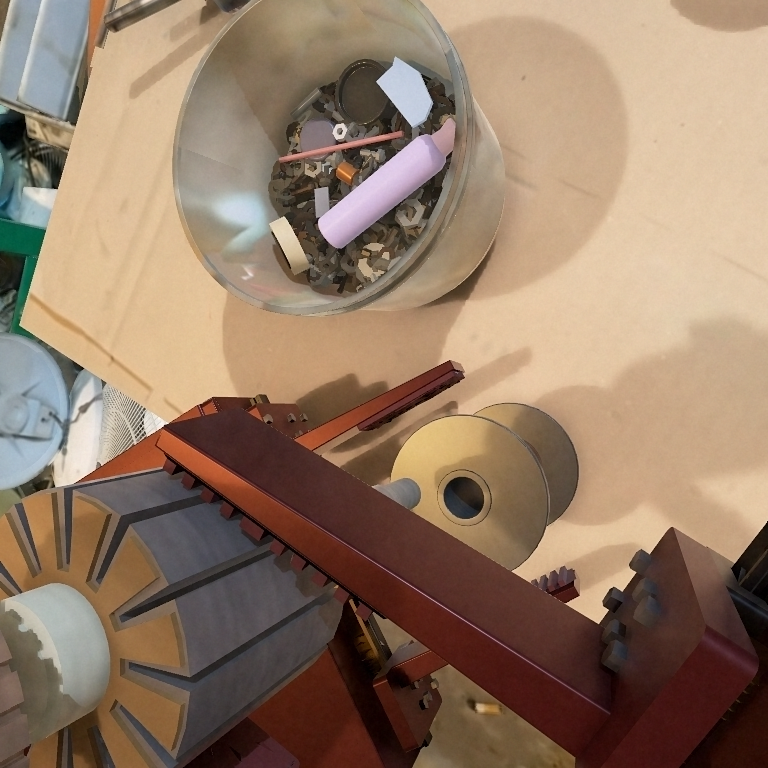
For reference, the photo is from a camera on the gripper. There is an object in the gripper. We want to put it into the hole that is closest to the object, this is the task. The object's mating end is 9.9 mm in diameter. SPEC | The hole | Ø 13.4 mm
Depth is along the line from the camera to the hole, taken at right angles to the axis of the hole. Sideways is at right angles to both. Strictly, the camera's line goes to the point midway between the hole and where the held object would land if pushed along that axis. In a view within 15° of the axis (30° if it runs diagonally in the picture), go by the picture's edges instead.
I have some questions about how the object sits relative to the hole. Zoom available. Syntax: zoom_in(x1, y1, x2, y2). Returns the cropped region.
zoom_in(300, 370, 510, 580)
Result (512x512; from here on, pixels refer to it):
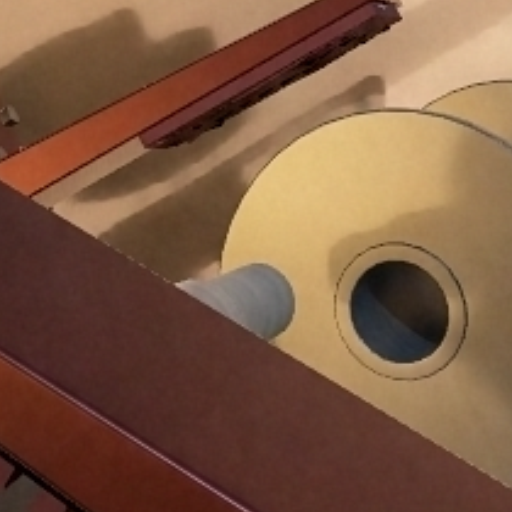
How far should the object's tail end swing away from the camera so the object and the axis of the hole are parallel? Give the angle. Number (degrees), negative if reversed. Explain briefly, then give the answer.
If it were straight, the object would be seen about 26° from end-on
It's seen about 27° from end-on
Its tail end leans 27 - 26 = 1° away from the camera, so its leading end points towards the camera
Answer: -1
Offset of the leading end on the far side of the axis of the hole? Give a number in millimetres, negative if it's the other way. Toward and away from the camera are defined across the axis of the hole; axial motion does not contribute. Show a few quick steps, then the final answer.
Leading end at [263, 299], hole at [398, 312]
Gap along the axis ≈ 15.4 mm
Pushed straight in, it lands at [307, 277]
Its miss has a component of 63.2 px away from the camera
Scale that way ≈ 6.65 px/mm
Offset = 63.2 / 6.65 = 9.5 mm
Answer: 9.5
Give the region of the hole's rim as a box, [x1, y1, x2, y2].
[351, 262, 447, 361]
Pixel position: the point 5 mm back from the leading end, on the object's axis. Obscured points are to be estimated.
[247, 306]
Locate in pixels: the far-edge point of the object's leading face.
[233, 316]
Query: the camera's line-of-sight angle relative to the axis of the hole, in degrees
22 deg
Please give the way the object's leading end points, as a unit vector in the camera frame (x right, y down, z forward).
[0.44, -0.03, 0.90]
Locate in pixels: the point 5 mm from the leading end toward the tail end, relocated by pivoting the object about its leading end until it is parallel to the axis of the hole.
[247, 307]
